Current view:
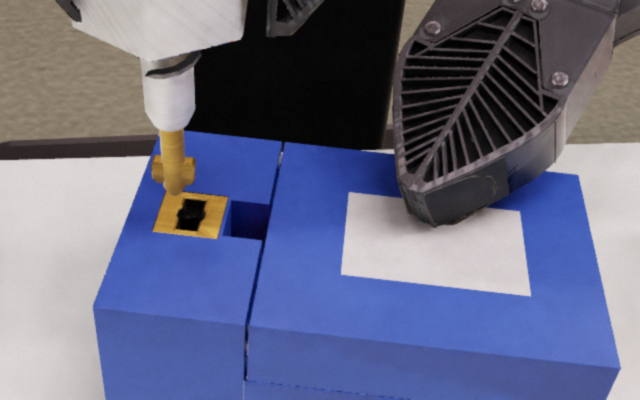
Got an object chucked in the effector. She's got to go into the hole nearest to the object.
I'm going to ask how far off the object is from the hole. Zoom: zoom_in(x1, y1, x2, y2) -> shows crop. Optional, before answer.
zoom_in(90, 50, 320, 280)
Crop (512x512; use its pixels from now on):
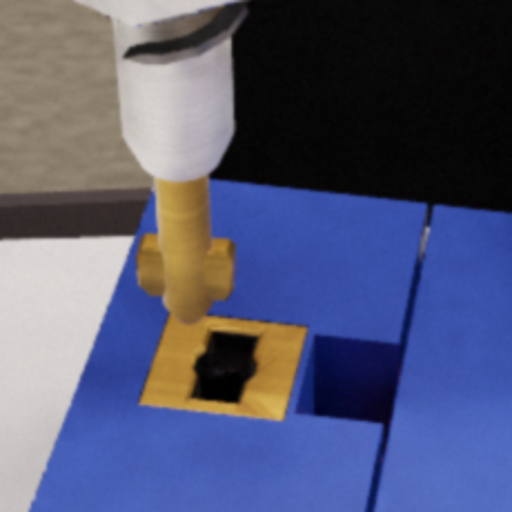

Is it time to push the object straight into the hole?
Not yet. Swing the object's rear end 5° further from the camera, pivoting on its bottom. Shift the object 4.0 mm to the right and 4.2 mm further from the camera. Then slide it straight in.

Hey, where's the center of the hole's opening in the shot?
(225, 363)

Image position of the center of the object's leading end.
(190, 316)

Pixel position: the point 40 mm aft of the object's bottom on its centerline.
(173, 46)

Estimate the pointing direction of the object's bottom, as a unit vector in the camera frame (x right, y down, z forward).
[-0.07, 0.70, 0.71]

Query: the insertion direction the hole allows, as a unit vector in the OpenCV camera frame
[-0.07, 0.76, 0.65]

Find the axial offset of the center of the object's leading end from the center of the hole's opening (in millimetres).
11.4 mm

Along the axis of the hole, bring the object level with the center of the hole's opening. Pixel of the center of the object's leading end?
(193, 387)

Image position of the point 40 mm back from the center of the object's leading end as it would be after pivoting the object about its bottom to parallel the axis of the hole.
(177, 28)
